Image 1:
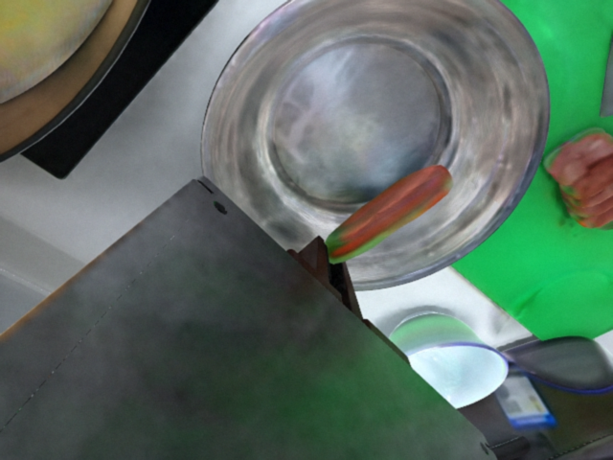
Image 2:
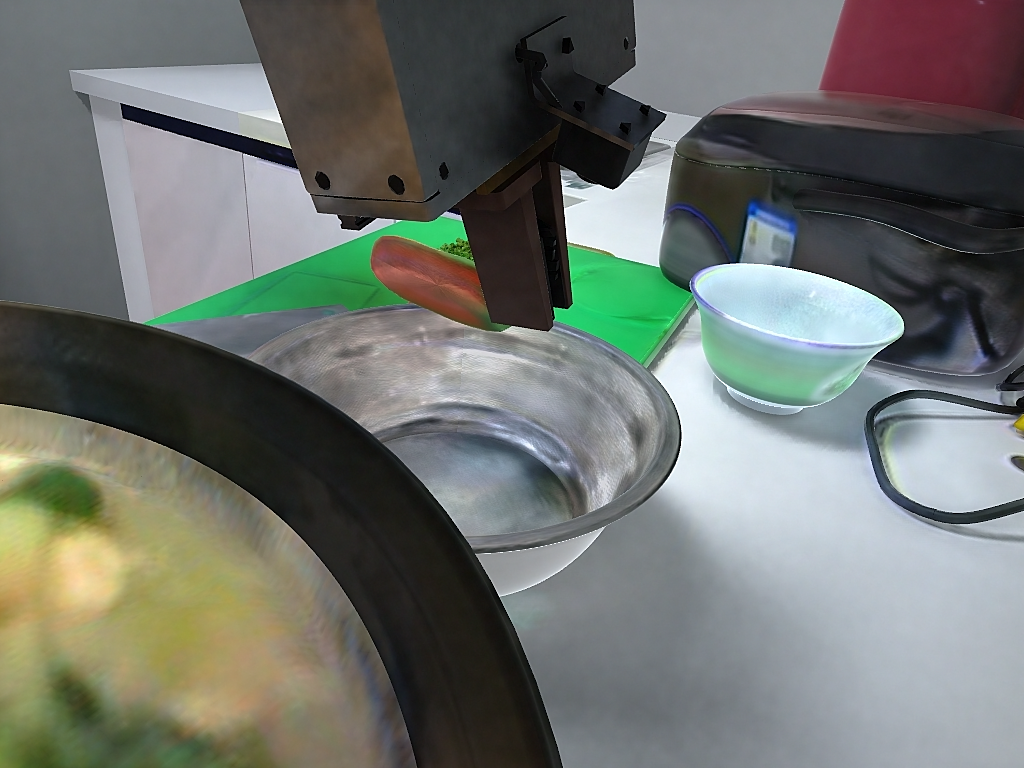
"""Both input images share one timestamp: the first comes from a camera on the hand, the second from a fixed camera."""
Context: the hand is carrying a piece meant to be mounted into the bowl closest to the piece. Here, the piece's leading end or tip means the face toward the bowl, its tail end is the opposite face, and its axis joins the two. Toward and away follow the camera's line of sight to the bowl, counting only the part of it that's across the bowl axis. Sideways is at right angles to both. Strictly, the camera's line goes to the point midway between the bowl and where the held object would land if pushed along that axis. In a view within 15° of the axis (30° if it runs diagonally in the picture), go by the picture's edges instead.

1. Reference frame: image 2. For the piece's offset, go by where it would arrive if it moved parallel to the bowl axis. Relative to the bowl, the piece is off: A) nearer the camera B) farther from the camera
A
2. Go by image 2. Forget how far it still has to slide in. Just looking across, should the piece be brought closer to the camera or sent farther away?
farther away
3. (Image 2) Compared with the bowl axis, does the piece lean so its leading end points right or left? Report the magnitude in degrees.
6° left
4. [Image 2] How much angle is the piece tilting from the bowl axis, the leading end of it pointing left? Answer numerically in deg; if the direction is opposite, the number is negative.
6
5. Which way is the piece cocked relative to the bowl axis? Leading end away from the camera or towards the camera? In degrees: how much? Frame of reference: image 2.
1° away
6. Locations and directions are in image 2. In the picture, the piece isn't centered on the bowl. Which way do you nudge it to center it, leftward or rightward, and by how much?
Rightward, 8.5 mm
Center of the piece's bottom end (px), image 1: (373, 200)
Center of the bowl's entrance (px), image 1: (371, 174)
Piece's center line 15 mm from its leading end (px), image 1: (377, 220)
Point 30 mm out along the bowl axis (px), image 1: (381, 199)
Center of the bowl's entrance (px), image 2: (453, 395)
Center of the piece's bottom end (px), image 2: (439, 313)
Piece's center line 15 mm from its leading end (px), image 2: (444, 282)
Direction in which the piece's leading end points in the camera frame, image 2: [-0.20, 0.85, 0.49]
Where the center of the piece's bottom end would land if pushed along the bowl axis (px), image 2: (434, 407)
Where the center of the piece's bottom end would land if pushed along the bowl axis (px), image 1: (358, 158)
